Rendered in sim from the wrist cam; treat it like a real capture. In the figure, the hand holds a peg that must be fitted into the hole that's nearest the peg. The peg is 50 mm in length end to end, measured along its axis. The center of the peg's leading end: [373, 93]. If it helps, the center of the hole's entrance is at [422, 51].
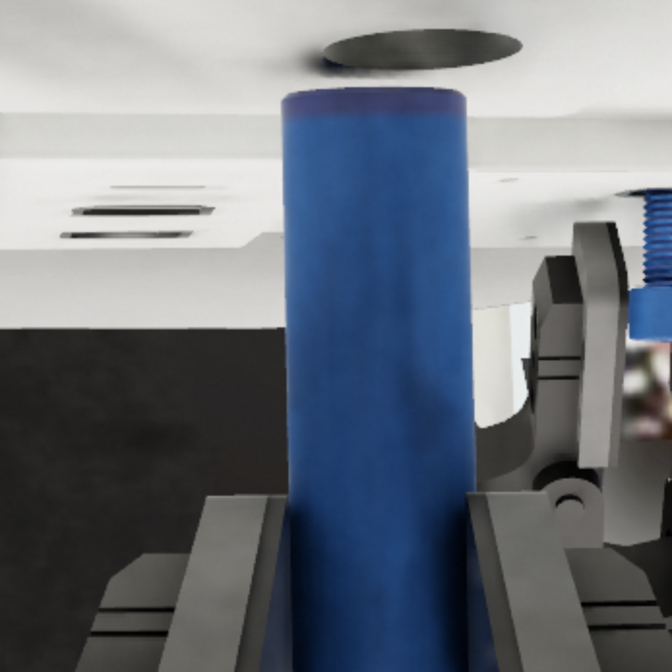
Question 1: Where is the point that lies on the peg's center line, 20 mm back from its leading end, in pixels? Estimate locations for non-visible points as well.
[377, 326]
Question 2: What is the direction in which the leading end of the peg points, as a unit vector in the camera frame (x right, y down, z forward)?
[-0.02, -1.00, 0.05]
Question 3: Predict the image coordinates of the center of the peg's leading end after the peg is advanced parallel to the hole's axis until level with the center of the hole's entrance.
[372, 60]
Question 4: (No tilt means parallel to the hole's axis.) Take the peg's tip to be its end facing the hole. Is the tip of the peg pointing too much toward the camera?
Yes
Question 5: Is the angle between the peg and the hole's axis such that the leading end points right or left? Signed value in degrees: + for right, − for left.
1
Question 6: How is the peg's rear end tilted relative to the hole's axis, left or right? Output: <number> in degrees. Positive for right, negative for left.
-1
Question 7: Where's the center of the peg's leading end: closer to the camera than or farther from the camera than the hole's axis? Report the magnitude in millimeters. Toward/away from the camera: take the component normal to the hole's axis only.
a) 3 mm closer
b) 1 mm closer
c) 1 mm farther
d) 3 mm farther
d
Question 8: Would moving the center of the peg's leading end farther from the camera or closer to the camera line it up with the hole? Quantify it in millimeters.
3 mm closer
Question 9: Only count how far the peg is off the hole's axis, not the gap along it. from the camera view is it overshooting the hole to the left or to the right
to the left
